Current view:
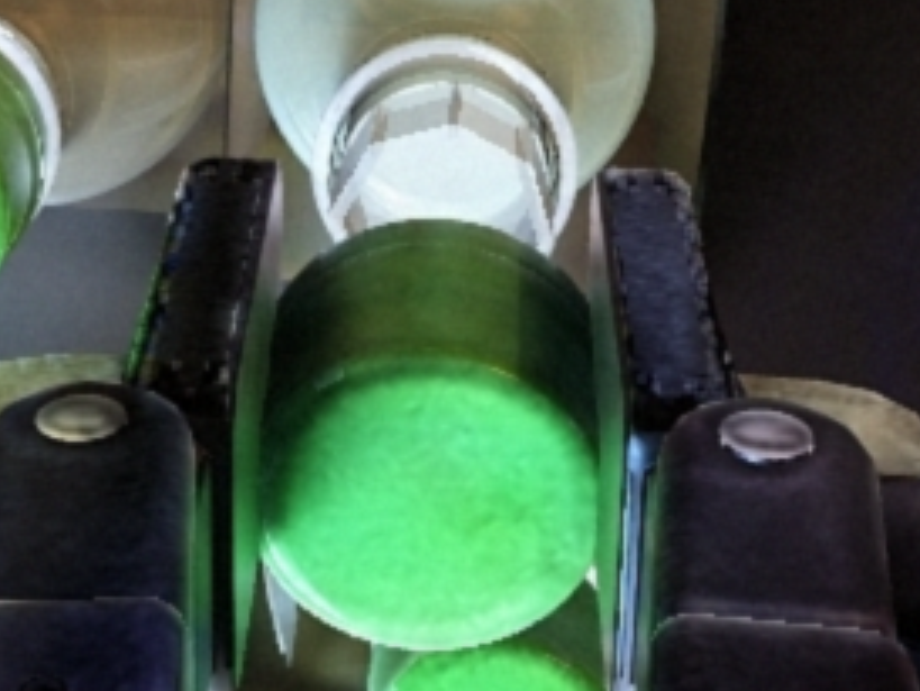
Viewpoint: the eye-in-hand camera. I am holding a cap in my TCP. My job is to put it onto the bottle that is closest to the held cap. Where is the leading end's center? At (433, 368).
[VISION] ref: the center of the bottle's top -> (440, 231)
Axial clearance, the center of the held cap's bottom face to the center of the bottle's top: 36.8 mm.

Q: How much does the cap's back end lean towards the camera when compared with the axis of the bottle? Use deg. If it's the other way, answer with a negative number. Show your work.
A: Leading end at (433, 368)
10 mm back along its center line: (430, 445)
If it were straight, that would be at (429, 426)
The difference has a component of 19.6 px away from the camera
At about 13.09 px/mm, that's 19.6 / 13.09 = 1.5 mm
Its back end leans asin(1.5 / 10) = 9° that way, so its leading end points towards the camera
So: -9

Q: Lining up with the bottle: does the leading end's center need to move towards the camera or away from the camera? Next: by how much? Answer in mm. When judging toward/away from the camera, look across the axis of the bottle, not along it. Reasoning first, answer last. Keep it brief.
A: Leading end at (433, 368), bottle at (440, 231)
Gap along the axis ≈ 36.8 mm
Pushed straight on, it lands at (444, 204)
Its miss has a component of 27.5 px towards the camera
Scale that way ≈ 10.41 px/mm
Offset = 27.5 / 10.41 = 2.6 mm
So: away, 2.6 mm

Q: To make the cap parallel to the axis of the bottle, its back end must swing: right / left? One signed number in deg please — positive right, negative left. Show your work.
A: Leading end at (433, 368)
10 mm back along its center line: (430, 445)
If it were straight, that would be at (429, 426)
The difference has a component of 2.7 px right
At about 14.17 px/mm, that's 2.7 / 14.17 = 0.2 mm
Its back end leans asin(0.2 / 10) = 1° that way, so its leading end points left
So: -1

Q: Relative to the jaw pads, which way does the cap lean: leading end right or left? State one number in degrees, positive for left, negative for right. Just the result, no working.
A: 0
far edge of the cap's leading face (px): (422, 512)
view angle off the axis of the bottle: 20°
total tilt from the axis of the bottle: 9°
